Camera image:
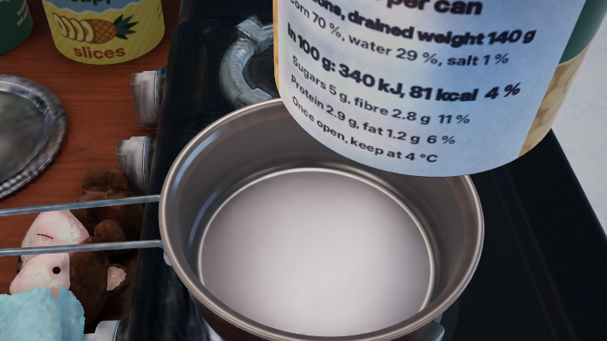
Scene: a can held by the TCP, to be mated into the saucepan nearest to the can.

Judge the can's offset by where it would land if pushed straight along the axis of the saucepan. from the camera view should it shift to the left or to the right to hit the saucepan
to the left
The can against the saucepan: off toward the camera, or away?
toward the camera
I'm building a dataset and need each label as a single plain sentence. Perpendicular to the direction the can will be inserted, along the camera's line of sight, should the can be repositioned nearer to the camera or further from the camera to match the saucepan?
It should be repositioned further from the camera.
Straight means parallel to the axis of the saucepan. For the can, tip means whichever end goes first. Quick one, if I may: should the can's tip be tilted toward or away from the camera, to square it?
Toward
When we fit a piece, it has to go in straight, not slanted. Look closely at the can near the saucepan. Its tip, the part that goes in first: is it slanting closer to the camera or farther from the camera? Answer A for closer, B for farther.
B
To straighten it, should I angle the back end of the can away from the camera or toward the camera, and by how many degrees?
Away from the camera, 5 degrees
